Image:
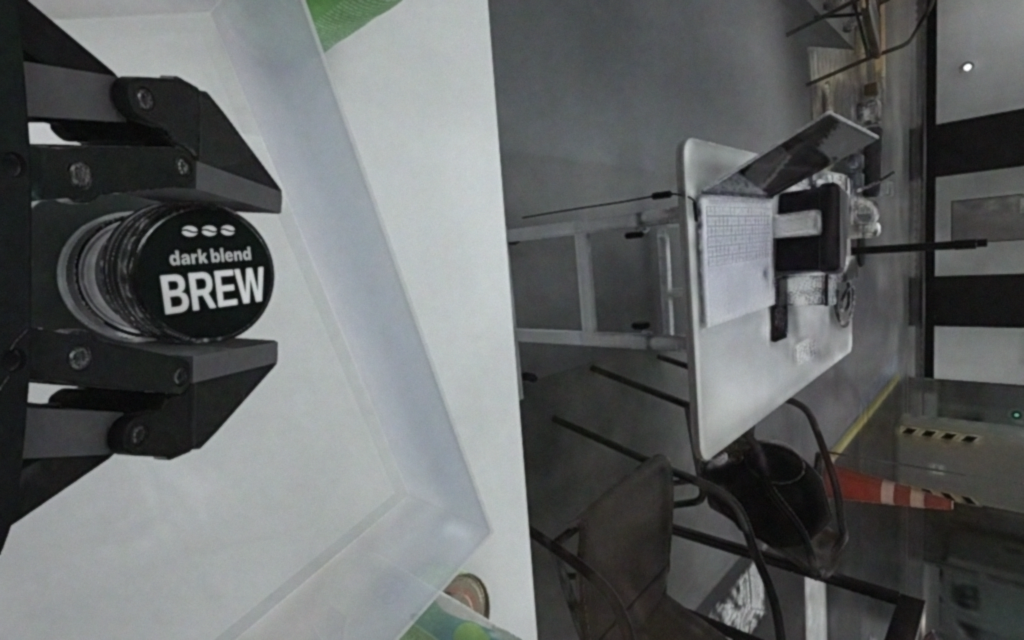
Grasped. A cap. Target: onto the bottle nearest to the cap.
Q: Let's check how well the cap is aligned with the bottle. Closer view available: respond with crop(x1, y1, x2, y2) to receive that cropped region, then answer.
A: crop(30, 140, 300, 410)
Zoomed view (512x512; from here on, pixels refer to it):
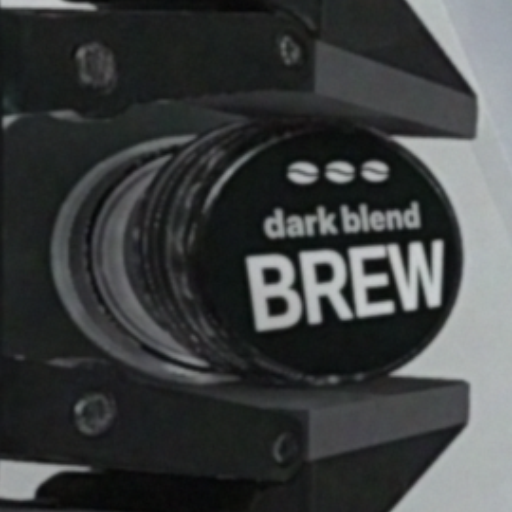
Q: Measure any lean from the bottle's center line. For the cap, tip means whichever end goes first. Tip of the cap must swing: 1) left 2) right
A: 2
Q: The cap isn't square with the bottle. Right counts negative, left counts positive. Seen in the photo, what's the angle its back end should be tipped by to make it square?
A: 8°
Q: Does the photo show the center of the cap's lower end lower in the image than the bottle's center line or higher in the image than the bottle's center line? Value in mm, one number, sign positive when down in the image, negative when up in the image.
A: 0.0
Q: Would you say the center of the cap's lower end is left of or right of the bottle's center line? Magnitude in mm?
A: right, 0.1 mm
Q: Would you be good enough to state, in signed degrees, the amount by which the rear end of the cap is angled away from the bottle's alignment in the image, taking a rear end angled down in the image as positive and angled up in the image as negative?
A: +3°
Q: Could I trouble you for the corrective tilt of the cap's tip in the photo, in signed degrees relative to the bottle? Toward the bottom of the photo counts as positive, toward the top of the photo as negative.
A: +3°
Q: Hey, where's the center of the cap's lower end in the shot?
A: (283, 252)
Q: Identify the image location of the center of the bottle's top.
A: (256, 255)
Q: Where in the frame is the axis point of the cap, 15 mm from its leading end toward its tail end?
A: (334, 254)
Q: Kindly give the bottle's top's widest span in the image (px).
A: 250 px
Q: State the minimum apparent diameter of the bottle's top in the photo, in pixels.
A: 212 px
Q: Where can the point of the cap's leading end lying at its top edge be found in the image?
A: (284, 122)
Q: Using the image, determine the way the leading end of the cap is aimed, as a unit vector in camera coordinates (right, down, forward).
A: [-0.82, -0.07, 0.56]
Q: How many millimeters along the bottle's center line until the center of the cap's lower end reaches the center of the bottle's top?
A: Unclear from nearly end-on: roughly 2 to 22 mm. A side view would help.
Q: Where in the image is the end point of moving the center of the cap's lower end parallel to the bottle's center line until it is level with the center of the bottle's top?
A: (257, 255)
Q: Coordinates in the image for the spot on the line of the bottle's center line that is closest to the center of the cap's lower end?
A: (283, 251)
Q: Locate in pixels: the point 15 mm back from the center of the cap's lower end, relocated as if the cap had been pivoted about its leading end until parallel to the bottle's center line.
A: (317, 247)
